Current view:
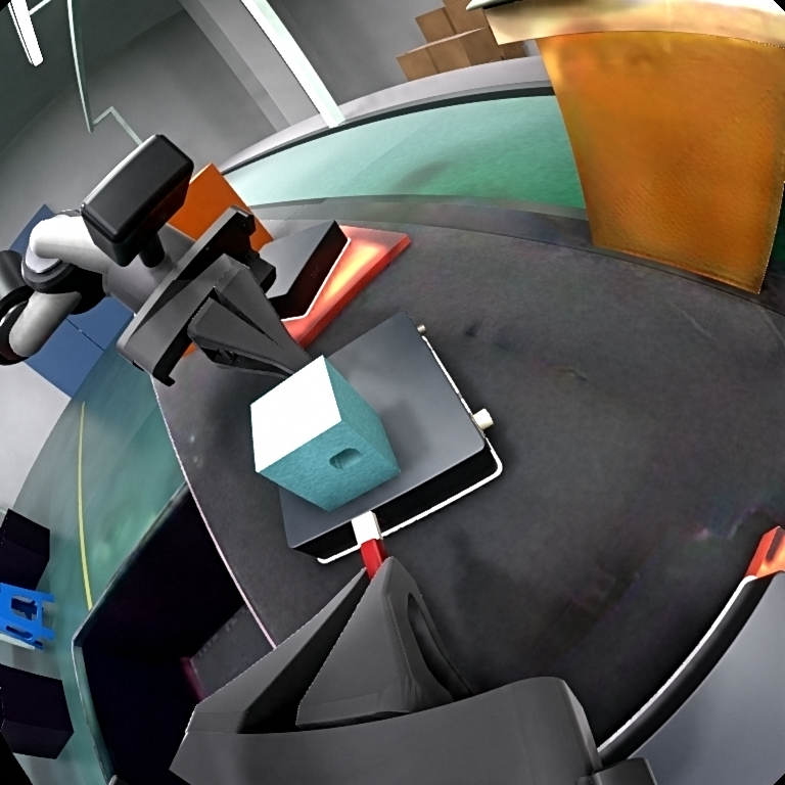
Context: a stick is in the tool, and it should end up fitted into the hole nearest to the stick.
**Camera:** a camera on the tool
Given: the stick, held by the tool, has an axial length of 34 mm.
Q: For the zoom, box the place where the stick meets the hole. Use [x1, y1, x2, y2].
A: [230, 450, 430, 650]
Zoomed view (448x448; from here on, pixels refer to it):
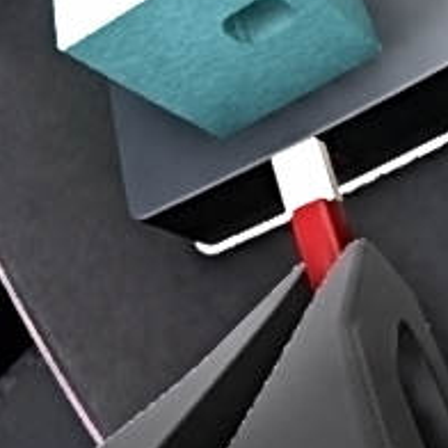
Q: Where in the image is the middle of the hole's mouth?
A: (259, 21)
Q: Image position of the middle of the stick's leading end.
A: (298, 150)
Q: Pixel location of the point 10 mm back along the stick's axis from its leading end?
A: (315, 206)
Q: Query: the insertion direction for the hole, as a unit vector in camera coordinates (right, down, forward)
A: [-0.30, -0.67, 0.68]
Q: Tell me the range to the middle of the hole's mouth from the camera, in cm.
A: 14.4 cm
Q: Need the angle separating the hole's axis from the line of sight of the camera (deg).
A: 54
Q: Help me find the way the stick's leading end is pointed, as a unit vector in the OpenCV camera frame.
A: [-0.30, -0.71, 0.64]
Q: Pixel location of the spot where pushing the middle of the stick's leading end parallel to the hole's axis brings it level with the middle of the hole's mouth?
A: (262, 33)
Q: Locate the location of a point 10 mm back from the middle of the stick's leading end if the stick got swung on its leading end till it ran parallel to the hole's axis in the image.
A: (315, 205)
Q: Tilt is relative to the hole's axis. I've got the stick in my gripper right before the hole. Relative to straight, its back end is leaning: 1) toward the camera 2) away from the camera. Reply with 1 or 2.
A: 2
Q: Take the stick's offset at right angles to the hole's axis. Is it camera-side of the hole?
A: No.
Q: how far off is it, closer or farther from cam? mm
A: farther, 3.9 mm
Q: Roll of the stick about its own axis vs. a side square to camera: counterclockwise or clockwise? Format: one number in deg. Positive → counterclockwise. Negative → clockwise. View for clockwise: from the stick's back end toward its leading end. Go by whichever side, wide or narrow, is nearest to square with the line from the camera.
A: +24
